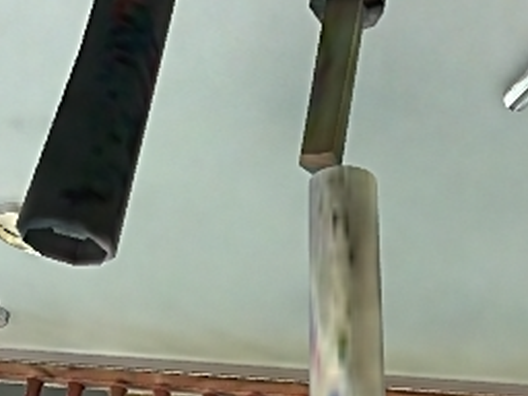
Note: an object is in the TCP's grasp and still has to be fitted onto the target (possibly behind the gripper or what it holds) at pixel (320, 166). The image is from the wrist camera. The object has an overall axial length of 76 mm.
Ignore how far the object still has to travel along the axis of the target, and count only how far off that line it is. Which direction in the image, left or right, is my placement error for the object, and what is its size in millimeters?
Right, 4 mm
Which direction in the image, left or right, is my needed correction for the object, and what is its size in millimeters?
Left, 4 mm
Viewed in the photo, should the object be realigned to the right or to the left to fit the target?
Left
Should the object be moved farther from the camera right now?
Yes
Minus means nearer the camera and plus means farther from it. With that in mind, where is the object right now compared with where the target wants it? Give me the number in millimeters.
-5 mm
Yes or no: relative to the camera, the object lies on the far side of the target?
No
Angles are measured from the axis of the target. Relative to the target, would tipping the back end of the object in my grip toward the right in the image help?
No
